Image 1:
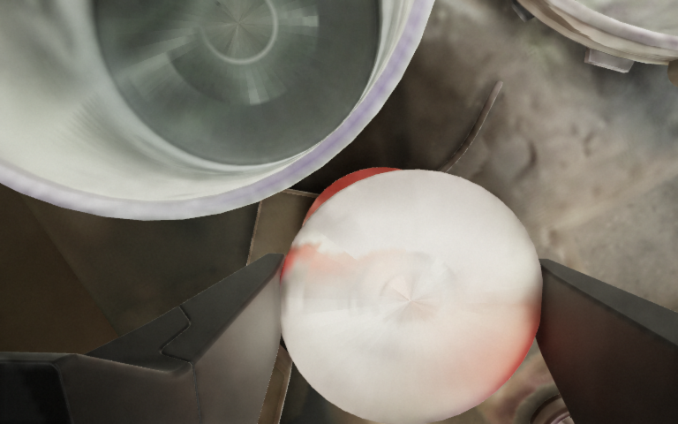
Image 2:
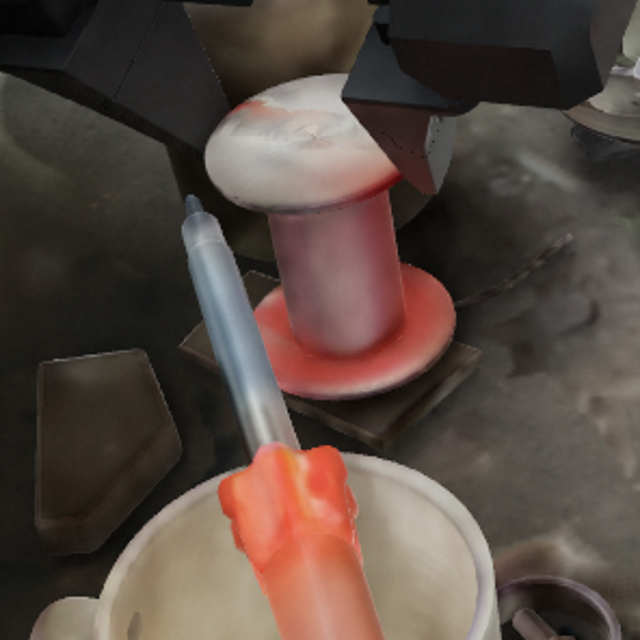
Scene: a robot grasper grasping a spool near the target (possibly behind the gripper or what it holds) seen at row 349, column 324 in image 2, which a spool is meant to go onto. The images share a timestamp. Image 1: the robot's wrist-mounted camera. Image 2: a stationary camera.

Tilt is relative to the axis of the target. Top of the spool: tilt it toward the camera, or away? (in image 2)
Toward
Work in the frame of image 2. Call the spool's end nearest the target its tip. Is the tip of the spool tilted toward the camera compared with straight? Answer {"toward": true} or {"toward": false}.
{"toward": true}
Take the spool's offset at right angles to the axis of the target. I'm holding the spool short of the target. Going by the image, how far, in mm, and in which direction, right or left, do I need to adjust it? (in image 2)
7.9 mm, left
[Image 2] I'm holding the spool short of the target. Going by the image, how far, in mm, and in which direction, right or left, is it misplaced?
7.9 mm, right
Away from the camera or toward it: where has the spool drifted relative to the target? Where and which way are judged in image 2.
Toward it
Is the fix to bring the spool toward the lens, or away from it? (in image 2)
Away from the lens, 0.8 mm.
